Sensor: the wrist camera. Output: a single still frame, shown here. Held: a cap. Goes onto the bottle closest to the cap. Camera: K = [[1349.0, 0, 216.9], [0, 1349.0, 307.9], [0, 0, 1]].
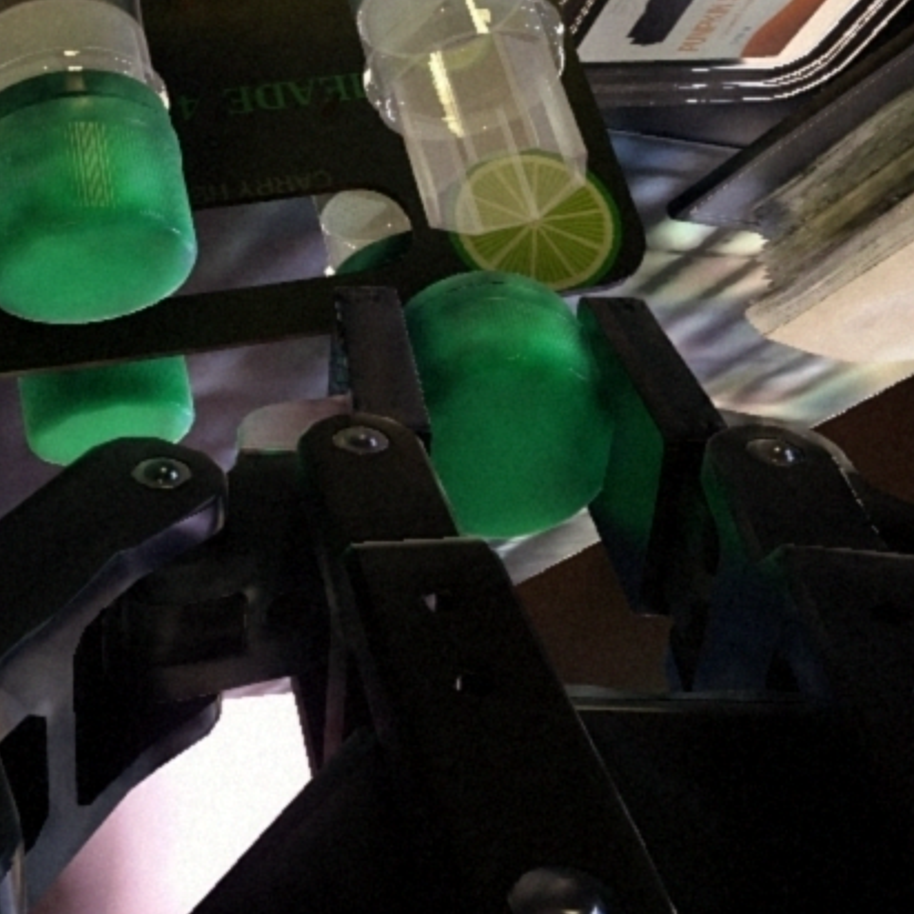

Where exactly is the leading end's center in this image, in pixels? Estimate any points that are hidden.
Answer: (480, 358)

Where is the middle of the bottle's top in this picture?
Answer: (506, 190)

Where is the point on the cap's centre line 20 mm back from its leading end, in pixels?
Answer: (505, 452)

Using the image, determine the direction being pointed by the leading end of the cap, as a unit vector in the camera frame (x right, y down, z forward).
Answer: [0.03, -0.50, 0.87]

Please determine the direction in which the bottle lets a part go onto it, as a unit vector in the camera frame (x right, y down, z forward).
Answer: [-0.18, -0.88, 0.44]

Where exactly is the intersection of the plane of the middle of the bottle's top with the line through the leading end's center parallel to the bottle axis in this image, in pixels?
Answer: (448, 251)

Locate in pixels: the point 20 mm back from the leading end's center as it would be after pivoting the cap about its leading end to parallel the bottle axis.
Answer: (526, 508)

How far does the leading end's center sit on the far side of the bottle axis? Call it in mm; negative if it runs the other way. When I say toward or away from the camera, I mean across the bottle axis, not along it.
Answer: 11.4

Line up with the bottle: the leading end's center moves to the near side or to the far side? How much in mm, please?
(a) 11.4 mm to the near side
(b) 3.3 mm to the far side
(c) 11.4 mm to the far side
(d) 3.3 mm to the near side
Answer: a

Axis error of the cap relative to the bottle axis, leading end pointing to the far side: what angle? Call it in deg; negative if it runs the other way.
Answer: 35.4

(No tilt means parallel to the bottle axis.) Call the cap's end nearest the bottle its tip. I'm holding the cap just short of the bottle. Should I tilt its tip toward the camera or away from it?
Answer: Toward the camera.

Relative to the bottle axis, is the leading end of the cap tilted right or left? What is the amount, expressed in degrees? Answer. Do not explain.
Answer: Right, 0.1 deg

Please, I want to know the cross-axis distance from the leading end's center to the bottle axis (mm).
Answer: 14.5 mm

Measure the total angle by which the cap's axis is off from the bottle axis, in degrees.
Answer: 35.4 deg
